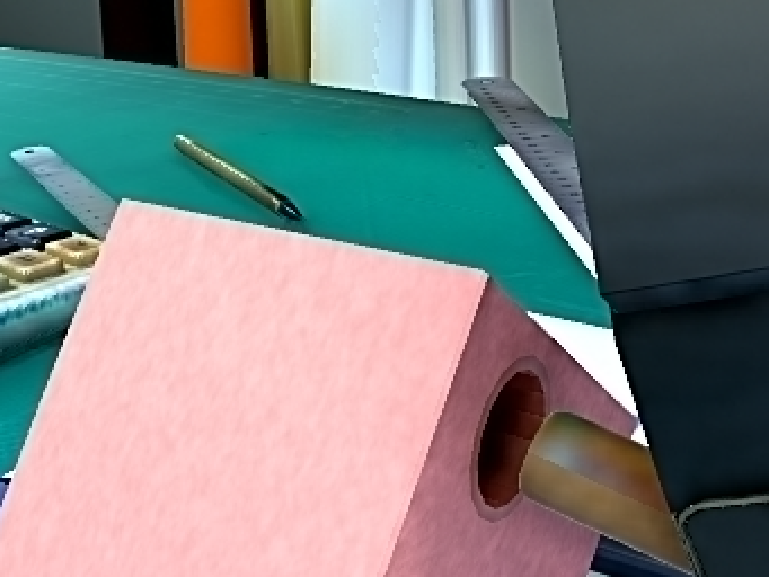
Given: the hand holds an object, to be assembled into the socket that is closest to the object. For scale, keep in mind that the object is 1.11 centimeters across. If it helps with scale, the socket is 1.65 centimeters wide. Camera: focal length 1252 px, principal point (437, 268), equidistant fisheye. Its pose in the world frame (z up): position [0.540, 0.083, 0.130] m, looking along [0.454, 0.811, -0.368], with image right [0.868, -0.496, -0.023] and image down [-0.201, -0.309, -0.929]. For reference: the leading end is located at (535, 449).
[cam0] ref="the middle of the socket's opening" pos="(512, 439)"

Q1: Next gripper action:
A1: Tilt the object's tail end 10° up in the image and 12° toward the camera, pivoting on its leading end. Then slide it straight in.
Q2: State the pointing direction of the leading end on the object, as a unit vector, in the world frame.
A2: [-0.53, 0.81, 0.25]
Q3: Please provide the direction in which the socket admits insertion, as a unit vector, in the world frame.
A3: [-0.48, 0.87, 0.00]
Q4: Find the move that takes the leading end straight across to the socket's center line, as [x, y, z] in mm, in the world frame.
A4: [0.7, 0.4, 0.0]
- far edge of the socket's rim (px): (539, 446)
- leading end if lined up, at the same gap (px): (538, 446)
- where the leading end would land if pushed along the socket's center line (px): (509, 442)
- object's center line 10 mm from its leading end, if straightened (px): (615, 470)
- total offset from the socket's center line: 1 mm
